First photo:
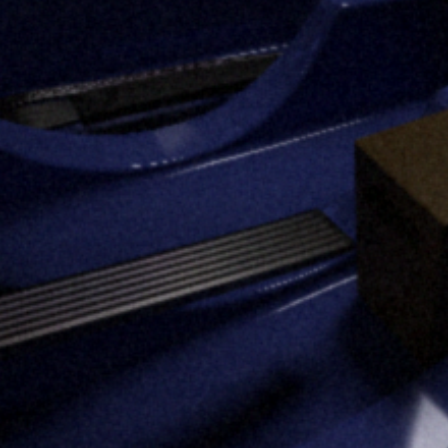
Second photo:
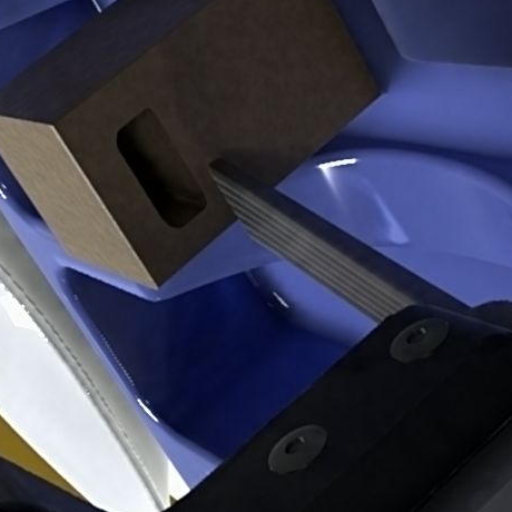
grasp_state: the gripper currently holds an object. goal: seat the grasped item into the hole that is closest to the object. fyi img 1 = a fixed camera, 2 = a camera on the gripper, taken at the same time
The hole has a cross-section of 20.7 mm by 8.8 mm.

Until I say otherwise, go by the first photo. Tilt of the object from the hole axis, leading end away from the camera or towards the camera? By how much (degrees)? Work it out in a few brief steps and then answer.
If it were straight, the object would be seen about 69° from end-on
It's seen about 56° from end-on
Its rear end leans 69 - 56 = 13° towards the camera, so its leading end points away from the camera
Final answer: Away, 13 degrees
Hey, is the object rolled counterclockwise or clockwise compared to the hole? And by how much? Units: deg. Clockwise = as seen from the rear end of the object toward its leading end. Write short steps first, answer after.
Across its leading end, its midline runs from [319, 210] to [358, 245]
Matched to the hole, that would run from [319, 210] to [358, 245]
So it's rolled about 0°
Final answer: 0 degrees
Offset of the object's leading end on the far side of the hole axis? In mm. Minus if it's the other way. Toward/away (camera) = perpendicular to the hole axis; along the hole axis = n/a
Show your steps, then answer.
The first photo: leading end at [338, 227], hole at [392, 216]
The second photo: leading end at [234, 197], hole at [161, 171]
Let g be the gap along the axis, d the offset away from the first photo's camera, and s the offset downward in the first photo
s ≈ -2.7 mm
In the first photo it looks 12.6 mm out along the axis: 0.9 g + 0.44 d = 12.6
In the second photo it looks 12.4 mm out along the axis: 0.49 g + 0.87 d - 0.1 s = 12.4
Solving: g = 9.9 mm, d = 8.4 mm
Final answer: 8.4
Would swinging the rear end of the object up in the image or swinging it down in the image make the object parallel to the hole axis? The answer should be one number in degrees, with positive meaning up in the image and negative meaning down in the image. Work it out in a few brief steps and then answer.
Leading end at [338, 227]
50 mm back along its center line: [101, 297]
If it were straight, that would be at [103, 326]
The difference has a component of 26.0 px up in the image
At about 5.62 px/mm, that's 26.0 / 5.62 = 4.6 mm
Its rear end leans asin(4.6 / 50) = 5° that way, so its leading end points down in the image
Final answer: -5
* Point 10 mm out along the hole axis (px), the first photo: [355, 232]
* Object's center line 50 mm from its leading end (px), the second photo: [358, 276]
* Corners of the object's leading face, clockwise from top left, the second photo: [203, 165], [217, 155], [264, 229], [250, 239]
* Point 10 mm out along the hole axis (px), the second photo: [191, 177]
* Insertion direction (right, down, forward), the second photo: [-0.46, -0.10, 0.88]
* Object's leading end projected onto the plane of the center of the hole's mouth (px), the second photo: [202, 190]
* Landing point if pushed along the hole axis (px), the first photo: [374, 212]
